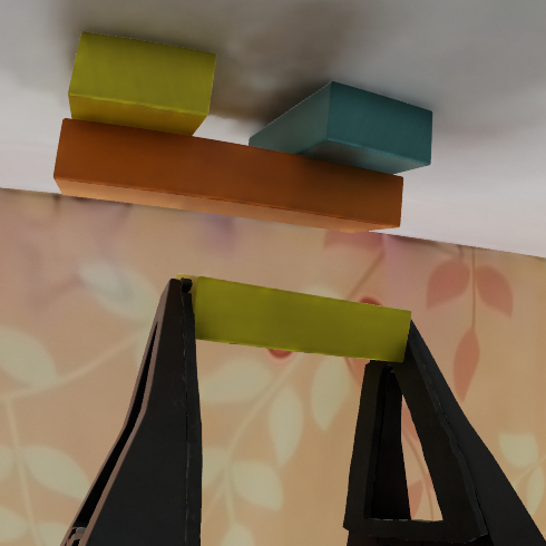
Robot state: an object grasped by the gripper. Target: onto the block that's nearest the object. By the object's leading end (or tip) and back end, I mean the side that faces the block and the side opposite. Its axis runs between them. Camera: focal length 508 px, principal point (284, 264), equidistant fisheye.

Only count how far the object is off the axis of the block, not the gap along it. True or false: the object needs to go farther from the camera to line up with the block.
False
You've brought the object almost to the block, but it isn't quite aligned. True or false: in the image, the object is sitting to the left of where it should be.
False
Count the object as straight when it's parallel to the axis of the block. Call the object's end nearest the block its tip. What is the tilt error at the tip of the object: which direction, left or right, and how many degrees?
Right, 4°
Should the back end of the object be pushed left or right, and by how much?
Right, 4°
